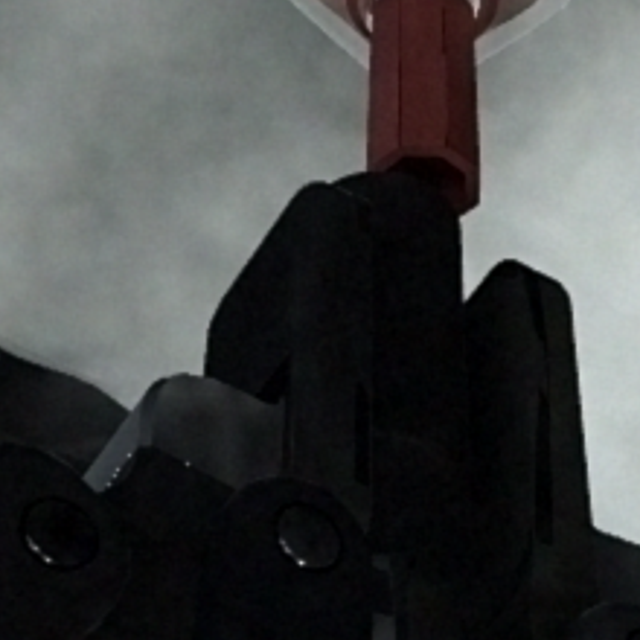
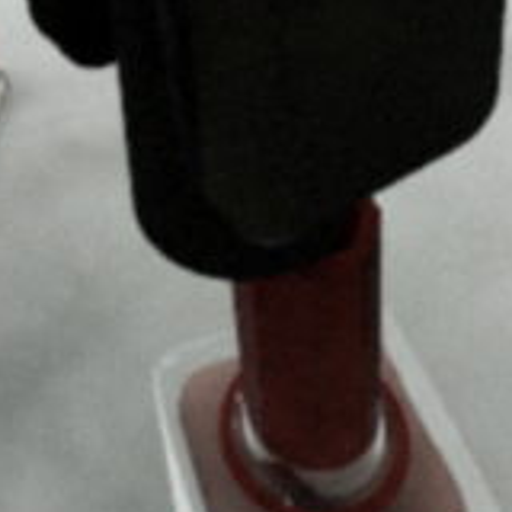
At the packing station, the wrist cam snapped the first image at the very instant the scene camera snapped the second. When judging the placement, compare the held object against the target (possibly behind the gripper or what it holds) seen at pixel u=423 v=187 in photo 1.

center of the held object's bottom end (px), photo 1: x=380, y=230
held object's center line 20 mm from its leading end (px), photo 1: x=377, y=372
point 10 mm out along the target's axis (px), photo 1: x=423, y=257
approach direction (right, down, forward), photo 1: [0.09, -0.61, 0.79]
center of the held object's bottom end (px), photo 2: x=235, y=197
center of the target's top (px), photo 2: x=301, y=212
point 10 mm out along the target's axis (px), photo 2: x=297, y=127
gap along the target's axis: 3.4 mm
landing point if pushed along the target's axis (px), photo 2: x=238, y=225
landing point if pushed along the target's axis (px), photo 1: x=381, y=206
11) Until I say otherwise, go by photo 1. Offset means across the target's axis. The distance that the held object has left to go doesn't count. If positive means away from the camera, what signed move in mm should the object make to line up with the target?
-3.1 mm
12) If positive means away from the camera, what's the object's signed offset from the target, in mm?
+3.1 mm
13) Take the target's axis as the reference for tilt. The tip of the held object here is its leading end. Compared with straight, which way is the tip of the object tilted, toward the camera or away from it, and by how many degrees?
Away from the camera, 4.1°
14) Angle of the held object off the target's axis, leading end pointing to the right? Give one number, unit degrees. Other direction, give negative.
-0.1
